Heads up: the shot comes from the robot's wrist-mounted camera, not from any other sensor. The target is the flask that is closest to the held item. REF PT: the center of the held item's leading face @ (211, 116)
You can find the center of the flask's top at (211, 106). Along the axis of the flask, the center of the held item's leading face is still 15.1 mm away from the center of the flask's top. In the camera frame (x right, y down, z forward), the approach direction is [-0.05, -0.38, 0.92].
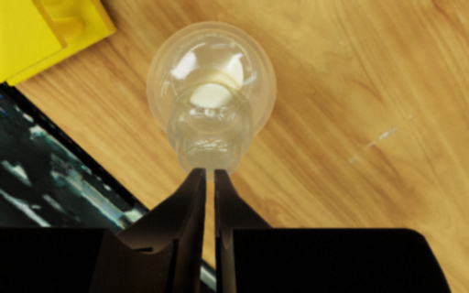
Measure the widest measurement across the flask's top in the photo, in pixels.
59 px
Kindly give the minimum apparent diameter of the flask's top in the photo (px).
56 px
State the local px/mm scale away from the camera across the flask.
1.9
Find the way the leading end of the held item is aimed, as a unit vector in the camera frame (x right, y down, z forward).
[-0.02, -0.69, 0.72]
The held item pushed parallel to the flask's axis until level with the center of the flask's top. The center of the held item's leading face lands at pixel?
(211, 107)
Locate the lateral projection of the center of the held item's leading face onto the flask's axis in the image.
(211, 115)
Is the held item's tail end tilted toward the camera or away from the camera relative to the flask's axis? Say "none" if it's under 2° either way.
away
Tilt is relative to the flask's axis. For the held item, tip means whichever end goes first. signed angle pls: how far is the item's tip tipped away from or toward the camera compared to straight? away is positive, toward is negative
-21°
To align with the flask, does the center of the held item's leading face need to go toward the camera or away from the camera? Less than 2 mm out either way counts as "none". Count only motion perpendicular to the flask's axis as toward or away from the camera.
none
